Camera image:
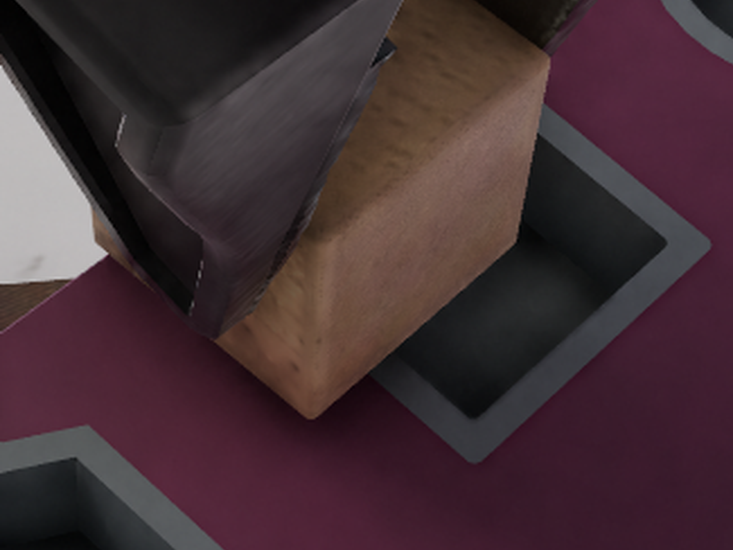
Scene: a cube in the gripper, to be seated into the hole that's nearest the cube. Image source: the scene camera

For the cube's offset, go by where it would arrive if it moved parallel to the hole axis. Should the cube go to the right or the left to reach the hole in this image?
The right
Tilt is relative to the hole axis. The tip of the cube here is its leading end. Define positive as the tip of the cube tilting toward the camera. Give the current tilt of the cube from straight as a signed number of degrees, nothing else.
2
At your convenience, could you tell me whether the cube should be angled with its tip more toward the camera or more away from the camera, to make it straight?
Away
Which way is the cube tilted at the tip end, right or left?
Right
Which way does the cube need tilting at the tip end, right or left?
Left
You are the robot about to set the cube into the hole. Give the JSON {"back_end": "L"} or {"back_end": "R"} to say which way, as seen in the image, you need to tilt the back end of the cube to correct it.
{"back_end": "R"}
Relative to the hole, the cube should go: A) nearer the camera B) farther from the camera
B
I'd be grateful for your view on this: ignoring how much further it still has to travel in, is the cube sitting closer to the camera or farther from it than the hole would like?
closer
